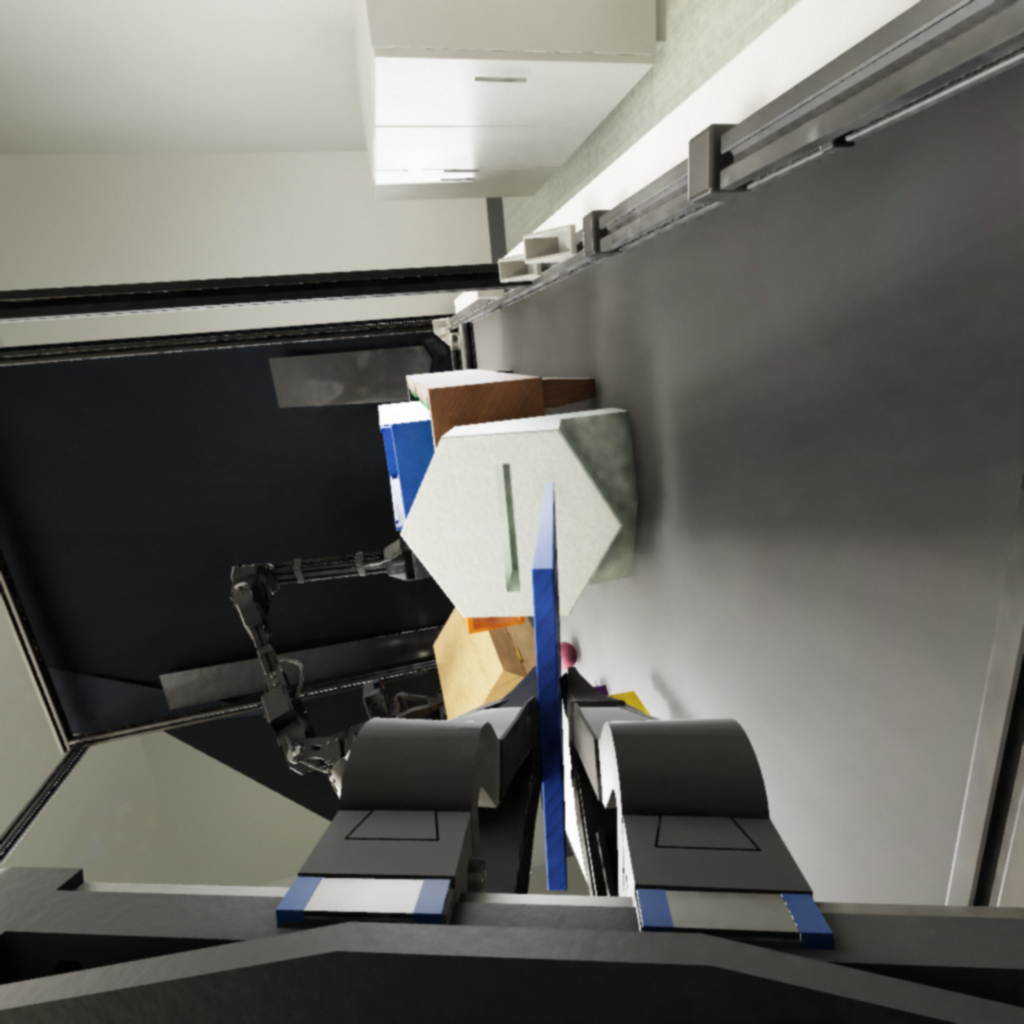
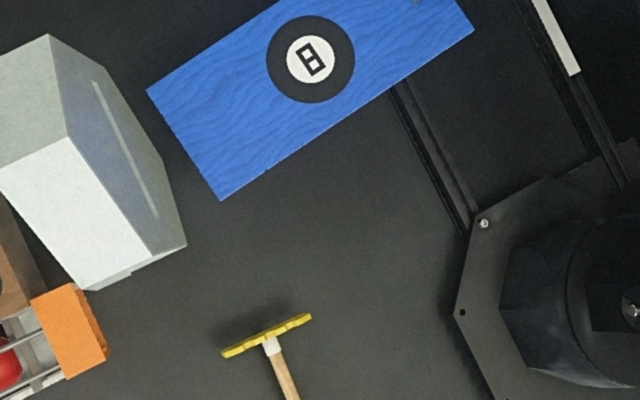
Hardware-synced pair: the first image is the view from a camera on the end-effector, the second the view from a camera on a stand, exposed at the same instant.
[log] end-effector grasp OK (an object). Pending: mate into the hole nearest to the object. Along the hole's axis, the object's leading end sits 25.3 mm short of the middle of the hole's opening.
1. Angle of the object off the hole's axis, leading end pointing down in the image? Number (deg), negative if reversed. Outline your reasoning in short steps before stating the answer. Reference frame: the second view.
Leading end at (182, 145)
50 mm back along its center line: (249, 101)
If it were straight, that would be at (254, 111)
The difference has a component of 11.4 px up in the image
At about 1.62 px/mm, that's 11.4 / 1.62 = 7.0 mm
Its tail end leans asin(7.0 / 50) = 8° that way, so its leading end points down in the image
So: 8
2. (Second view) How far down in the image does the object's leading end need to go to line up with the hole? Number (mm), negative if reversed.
-12.0
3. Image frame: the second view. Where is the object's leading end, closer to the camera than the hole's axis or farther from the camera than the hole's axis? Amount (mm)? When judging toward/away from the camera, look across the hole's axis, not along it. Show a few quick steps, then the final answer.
The second view: leading end at (182, 145), hole at (126, 150)
The first view: leading end at (552, 551), hole at (508, 530)
Let g be the gap along the axis, d the offset away from the second view's camera, and s the offset downward in the second view
s ≈ 12.0 mm
In the second view it looks 31.6 mm out along the axis: 0.96 g + 0.26 d = 31.6
In the first view it looks 29.6 mm across the axis (right is positive): 0.82 d + 0.57 s = 29.6
Solving: g = 25.4 mm, d = 27.8 mm
So: 27.8 mm farther
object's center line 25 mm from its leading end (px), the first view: (552, 562)
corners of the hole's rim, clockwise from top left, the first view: (494, 463), (509, 463), (520, 591), (506, 591)
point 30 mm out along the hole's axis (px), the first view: (502, 547)
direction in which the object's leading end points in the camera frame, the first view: [0.08, -0.16, 0.98]
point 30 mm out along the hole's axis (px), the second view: (172, 128)
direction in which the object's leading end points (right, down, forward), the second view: [-0.83, 0.56, -0.03]
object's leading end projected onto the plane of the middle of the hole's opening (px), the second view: (146, 163)
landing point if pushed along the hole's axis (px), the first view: (554, 536)
